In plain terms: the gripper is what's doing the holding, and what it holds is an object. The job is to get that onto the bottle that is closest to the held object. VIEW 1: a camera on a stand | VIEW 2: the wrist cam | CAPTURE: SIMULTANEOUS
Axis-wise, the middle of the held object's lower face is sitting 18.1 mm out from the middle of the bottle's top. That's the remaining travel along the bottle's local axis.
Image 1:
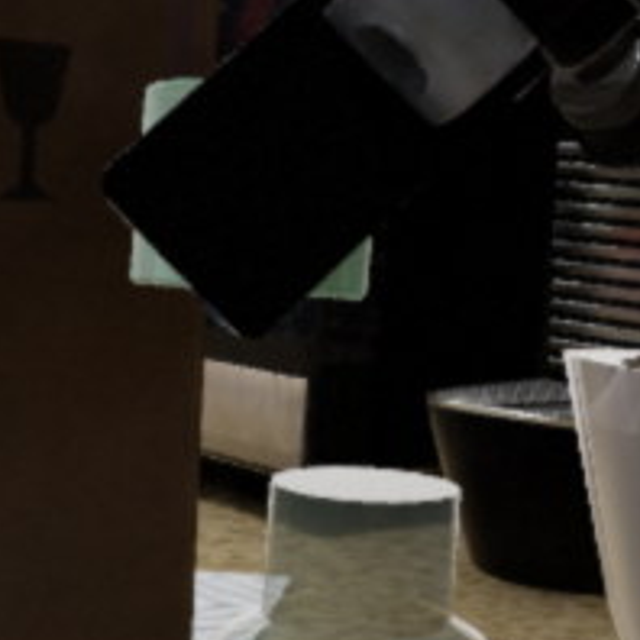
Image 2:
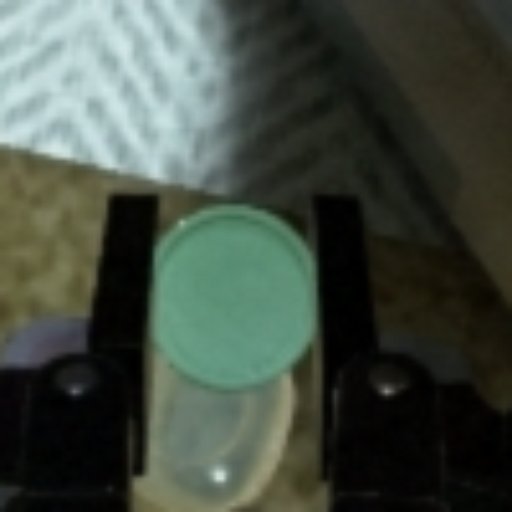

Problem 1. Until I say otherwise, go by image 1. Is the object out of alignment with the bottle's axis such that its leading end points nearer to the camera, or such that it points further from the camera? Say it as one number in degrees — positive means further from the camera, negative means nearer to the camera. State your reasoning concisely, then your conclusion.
If it were straight, the object would be seen about 86° from end-on
It's seen about 90° from end-on
Its tail end leans 90 - 86 = 4° further from the camera, so its leading end points nearer to the camera
Answer: -4

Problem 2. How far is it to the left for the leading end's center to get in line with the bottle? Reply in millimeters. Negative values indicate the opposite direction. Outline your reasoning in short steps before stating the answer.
Leading end at (248, 291), bottle at (365, 483)
Gap along the axis ≈ 18.1 mm
Pushed straight on, it lands at (236, 465)
Its miss has a component of 130.5 px to the left
Scale that way ≈ 9.84 px/mm
Offset = 130.5 / 9.84 = 13.3 mm
Answer: -13.3

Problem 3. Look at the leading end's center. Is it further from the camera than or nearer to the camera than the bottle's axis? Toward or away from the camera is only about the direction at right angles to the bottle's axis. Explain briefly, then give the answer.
Leading end at (248, 291), bottle at (365, 483)
Gap along the axis ≈ 18.1 mm
Pushed straight on, it lands at (236, 465)
Its miss has a component of 11.6 px further from the camera
Scale that way ≈ 1.71 px/mm
Offset = 11.6 / 1.71 = 6.8 mm
Answer: Further
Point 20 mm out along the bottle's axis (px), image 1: (379, 284)
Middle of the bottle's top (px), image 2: (186, 400)
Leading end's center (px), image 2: (230, 309)
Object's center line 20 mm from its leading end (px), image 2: (231, 295)
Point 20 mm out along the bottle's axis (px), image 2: (173, 393)
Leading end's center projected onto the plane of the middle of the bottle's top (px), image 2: (237, 321)

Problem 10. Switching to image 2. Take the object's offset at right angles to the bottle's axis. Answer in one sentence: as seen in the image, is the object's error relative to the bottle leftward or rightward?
Its error is rightward.

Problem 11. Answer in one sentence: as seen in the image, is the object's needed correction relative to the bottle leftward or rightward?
Its needed correction is leftward.
